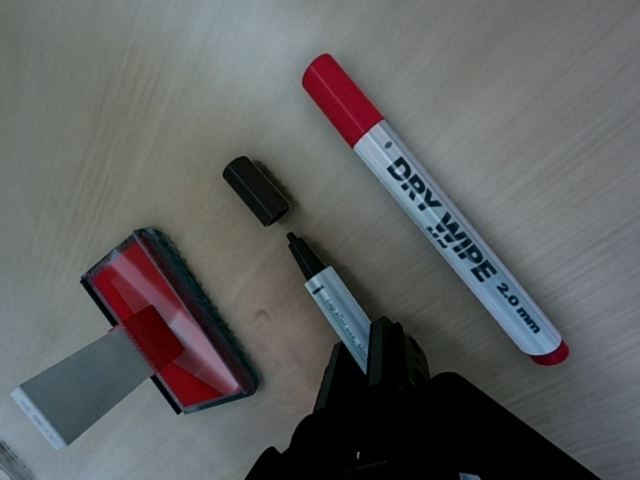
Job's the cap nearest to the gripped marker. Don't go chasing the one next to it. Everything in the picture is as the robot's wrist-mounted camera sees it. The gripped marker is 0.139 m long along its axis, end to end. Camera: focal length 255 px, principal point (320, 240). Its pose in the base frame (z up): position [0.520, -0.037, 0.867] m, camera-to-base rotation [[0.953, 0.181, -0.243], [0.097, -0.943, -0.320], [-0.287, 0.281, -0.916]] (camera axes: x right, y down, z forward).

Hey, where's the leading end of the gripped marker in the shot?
(289, 233)

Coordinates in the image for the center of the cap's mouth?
(278, 216)

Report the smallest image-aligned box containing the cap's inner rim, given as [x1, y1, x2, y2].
[267, 206, 289, 226]

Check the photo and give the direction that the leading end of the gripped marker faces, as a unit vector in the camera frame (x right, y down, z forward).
[-0.57, -0.80, 0.18]

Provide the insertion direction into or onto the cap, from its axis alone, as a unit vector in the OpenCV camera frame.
[-0.66, -0.75, -0.03]

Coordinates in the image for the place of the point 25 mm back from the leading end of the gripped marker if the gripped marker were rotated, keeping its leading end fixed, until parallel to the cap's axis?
(322, 271)

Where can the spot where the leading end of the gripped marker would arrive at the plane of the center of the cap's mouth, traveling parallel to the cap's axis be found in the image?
(276, 219)

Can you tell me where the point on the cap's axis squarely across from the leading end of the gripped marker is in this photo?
(291, 230)

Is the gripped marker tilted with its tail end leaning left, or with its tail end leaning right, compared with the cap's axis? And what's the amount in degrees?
6° left

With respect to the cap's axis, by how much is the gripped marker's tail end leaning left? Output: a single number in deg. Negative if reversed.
6

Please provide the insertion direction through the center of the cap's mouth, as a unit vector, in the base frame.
[-0.76, 0.65, 0.00]

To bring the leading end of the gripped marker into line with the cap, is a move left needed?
No

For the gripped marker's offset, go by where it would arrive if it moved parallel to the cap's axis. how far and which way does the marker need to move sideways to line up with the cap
2 mm right

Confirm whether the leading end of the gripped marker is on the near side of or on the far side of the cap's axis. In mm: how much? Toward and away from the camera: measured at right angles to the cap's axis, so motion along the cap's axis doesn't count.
Hard to tell from this view: probably between 8 mm to the near side and 5 mm to the far side. A closer look or another angle would help.

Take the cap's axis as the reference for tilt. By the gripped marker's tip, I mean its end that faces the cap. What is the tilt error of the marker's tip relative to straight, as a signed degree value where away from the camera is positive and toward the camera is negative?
+11°

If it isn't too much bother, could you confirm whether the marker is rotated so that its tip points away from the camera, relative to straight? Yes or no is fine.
Yes
